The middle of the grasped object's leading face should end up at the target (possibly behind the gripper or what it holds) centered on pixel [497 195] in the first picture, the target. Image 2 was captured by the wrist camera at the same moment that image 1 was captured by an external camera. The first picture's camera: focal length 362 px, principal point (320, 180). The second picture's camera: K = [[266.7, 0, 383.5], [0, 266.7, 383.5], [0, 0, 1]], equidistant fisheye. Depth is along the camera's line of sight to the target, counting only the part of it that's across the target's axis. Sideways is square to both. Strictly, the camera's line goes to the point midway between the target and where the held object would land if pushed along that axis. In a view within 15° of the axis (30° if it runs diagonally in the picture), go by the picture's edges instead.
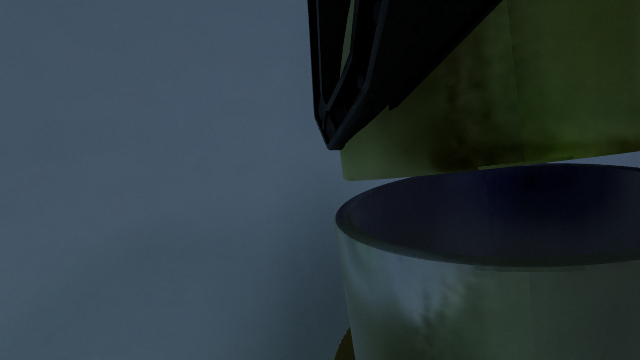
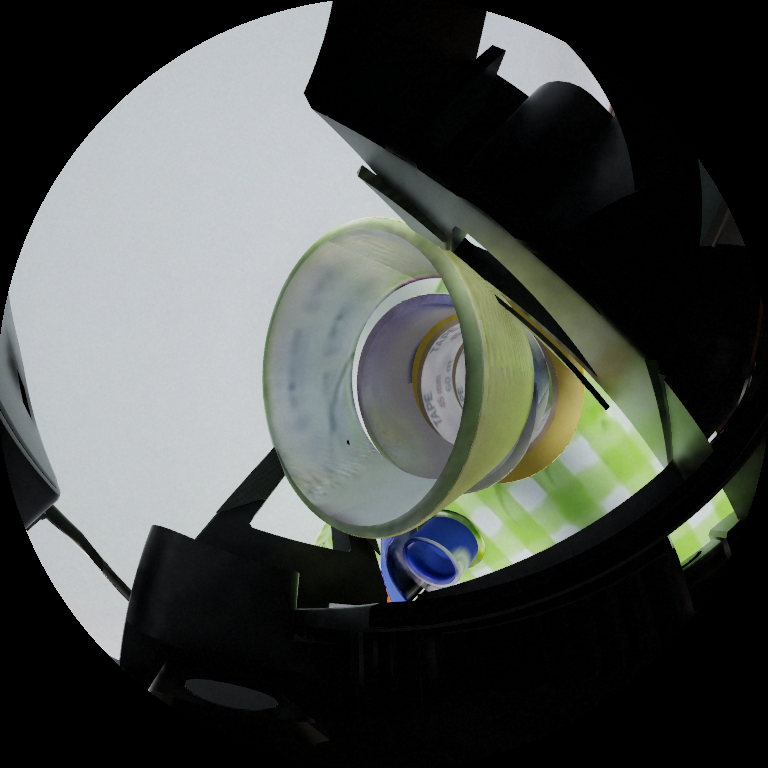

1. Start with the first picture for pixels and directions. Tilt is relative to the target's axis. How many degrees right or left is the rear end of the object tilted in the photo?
2° left.
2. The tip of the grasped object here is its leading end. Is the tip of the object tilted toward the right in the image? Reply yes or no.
yes
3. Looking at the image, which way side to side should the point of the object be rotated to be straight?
Left
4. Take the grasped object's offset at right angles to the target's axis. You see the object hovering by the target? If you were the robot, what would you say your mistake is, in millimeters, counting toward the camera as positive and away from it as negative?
-9.9 mm
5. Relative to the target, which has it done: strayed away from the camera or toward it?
away
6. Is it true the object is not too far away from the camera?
No
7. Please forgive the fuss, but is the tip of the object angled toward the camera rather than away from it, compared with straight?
Yes
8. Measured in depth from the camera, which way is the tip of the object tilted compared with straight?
Toward the camera
